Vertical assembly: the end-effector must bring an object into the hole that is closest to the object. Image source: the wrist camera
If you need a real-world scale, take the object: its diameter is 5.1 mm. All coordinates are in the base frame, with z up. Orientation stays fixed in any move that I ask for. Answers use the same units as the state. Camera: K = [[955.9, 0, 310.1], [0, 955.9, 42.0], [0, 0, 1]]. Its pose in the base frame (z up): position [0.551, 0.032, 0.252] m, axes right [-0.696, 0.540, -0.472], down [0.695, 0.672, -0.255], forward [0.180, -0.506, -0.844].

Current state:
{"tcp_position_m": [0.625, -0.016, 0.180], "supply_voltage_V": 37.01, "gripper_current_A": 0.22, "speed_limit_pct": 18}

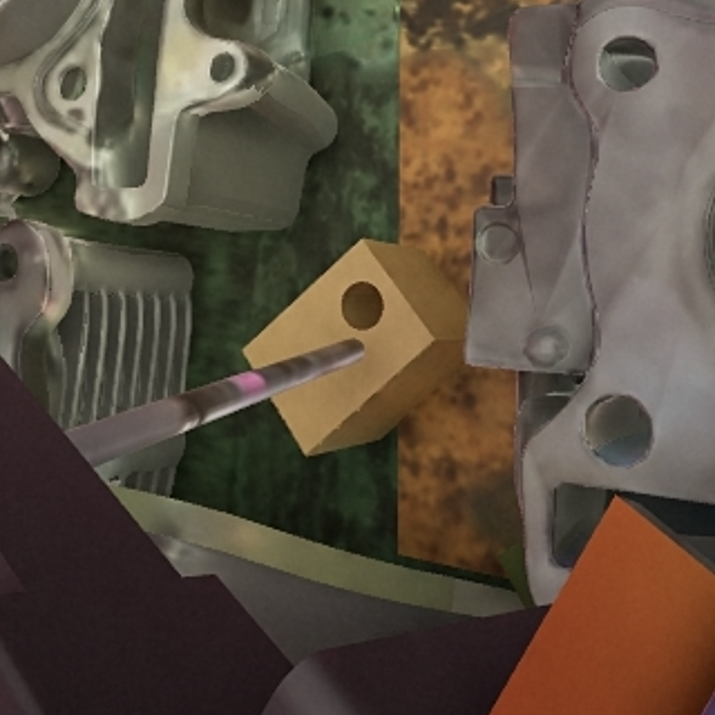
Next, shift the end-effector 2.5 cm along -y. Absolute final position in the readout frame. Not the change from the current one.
[0.625, -0.041, 0.180]

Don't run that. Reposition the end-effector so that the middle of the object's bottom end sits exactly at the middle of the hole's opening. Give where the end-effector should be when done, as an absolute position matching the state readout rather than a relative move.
[0.623, -0.026, 0.167]
